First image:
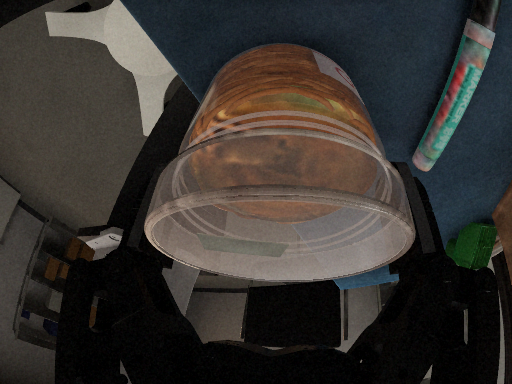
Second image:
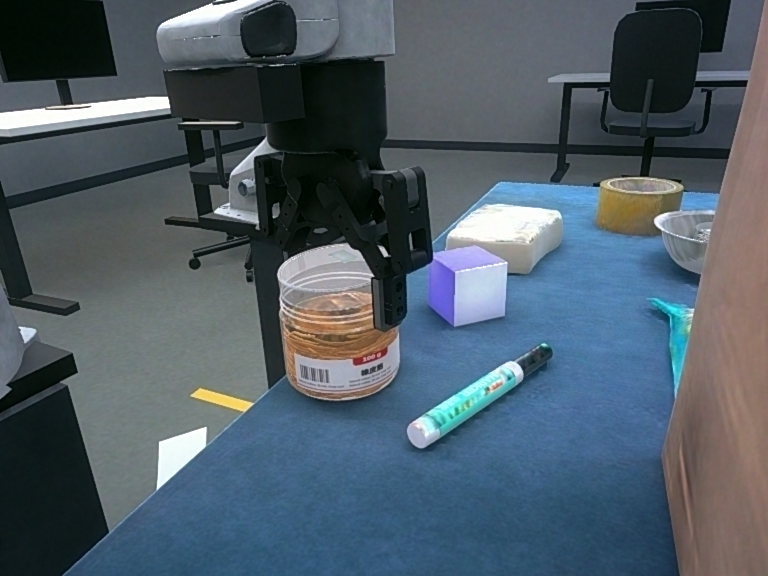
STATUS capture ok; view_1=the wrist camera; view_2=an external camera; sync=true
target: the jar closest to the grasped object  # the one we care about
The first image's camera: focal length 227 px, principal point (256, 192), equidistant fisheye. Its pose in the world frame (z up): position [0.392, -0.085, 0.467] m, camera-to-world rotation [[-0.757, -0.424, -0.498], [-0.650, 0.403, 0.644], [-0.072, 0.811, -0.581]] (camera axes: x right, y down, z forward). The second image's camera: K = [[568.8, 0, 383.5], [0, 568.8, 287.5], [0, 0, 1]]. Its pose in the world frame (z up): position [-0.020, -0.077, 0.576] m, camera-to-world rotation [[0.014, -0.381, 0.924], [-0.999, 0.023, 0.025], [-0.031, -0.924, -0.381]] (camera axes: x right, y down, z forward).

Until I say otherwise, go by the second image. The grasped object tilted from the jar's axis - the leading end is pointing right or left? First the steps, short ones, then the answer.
Leading end at (340, 283)
10 mm back along its center line: (338, 270)
If it were straight, that would be at (339, 270)
The difference has a component of 0.9 px left
At about 1.47 px/mm, that's 0.9 / 1.47 = 0.6 mm
Its rear end leans asin(0.6 / 10) = 3° that way, so its leading end points right
So: Right

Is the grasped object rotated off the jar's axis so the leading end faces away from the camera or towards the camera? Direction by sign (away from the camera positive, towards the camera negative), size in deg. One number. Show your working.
If it were straight, the grasped object would be seen about 68° from end-on
It's seen about 66° from end-on
Its rear end leans 68 - 66 = 2° towards the camera, so its leading end points away from the camera
So: 2

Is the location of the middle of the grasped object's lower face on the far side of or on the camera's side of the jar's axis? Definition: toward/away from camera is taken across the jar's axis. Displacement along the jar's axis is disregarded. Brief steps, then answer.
The second image: leading end at (340, 283), jar at (337, 292)
The first image: leading end at (280, 220), jar at (281, 212)
Let g be the gap along the axis, d the offset away from the second image's camera, and s the offset to the right in the second image
s ≈ 2.2 mm
In the second image it looks 5.5 mm out along the axis: 0.92 g + 0.38 d = 5.5
In the first image it looks -0.5 mm across the axis (right is positive): -0.77 d + 0.63 s = -0.5
Solving: g = 5.0 mm, d = 2.4 mm
So: Far side
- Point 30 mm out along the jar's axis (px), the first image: (279, 296)
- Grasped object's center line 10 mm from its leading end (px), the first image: (279, 248)
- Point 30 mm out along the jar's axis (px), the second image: (335, 250)
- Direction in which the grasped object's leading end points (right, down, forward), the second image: [0.09, 0.90, 0.42]
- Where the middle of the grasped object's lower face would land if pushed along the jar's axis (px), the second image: (341, 290)
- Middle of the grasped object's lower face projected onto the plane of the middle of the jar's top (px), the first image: (280, 207)

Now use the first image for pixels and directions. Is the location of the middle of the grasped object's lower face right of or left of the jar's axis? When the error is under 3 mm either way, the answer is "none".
none

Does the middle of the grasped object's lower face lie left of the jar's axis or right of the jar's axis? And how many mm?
0.5 mm left
